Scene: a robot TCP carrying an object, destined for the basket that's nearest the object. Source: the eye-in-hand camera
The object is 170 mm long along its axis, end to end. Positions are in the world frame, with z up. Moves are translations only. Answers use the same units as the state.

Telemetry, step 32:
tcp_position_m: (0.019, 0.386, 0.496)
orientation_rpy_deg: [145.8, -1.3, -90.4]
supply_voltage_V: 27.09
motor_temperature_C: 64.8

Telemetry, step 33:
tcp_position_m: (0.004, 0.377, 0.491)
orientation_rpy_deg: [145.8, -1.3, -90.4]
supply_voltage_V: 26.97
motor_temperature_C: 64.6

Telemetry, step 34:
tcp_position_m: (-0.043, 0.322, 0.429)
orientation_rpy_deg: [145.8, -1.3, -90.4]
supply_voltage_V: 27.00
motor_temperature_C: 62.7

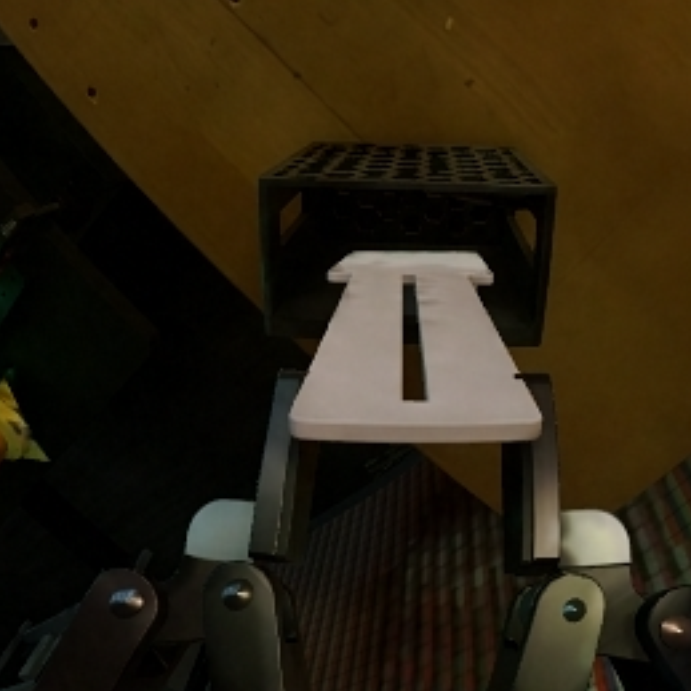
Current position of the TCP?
(-0.043, 0.322, 0.429)

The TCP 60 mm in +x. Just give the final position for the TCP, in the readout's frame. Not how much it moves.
(0.017, 0.322, 0.429)
